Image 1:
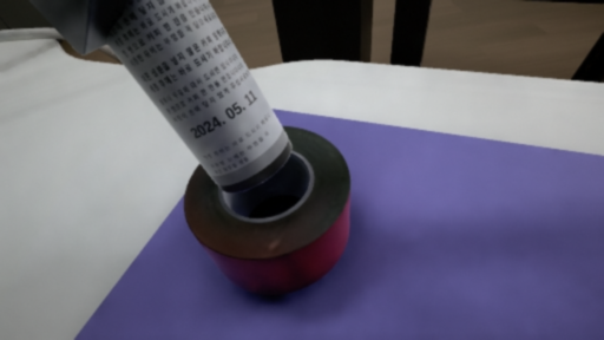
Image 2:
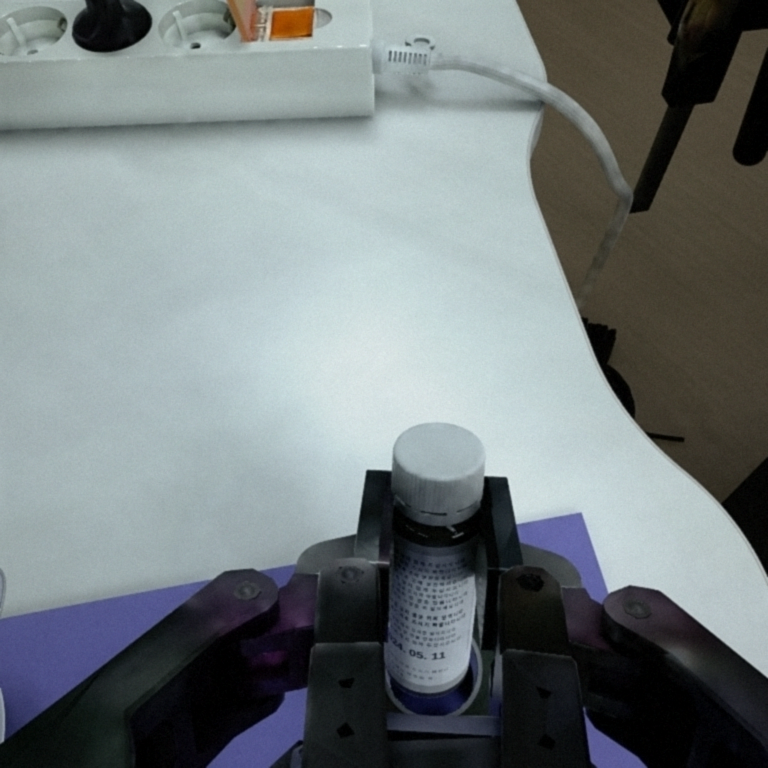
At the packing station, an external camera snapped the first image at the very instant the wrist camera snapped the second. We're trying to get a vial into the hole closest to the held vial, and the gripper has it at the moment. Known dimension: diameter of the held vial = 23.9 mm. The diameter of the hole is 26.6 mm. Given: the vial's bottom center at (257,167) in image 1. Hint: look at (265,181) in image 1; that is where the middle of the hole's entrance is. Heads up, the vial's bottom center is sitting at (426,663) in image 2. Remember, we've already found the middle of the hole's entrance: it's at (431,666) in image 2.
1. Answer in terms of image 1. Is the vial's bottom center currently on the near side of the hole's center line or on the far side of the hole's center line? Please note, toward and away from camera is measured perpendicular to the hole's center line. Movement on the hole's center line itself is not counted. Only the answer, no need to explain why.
Near side
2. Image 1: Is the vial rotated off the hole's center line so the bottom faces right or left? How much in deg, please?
15 degrees right
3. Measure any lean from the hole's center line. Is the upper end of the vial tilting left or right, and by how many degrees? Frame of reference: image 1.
Left, 15 degrees
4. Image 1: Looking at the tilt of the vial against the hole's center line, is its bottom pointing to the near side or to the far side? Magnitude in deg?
22 degrees to the near side
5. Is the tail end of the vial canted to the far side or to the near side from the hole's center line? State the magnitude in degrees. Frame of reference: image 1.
22 degrees to the far side
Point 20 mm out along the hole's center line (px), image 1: (249,131)
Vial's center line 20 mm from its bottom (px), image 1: (217,107)
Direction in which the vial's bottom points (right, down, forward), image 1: [0.46, 0.77, 0.45]
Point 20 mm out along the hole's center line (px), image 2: (432,653)
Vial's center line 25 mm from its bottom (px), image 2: (429,604)
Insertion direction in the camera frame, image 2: [0.04, 0.50, 0.86]
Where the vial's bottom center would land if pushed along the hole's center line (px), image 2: (426,667)
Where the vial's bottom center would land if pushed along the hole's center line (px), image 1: (263,185)
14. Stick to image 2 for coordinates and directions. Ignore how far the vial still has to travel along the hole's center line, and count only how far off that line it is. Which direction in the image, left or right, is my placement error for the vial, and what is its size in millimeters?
Left, 2 mm
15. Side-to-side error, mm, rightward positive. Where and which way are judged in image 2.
-2 mm
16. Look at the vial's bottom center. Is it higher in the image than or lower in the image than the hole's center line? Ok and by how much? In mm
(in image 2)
0 mm
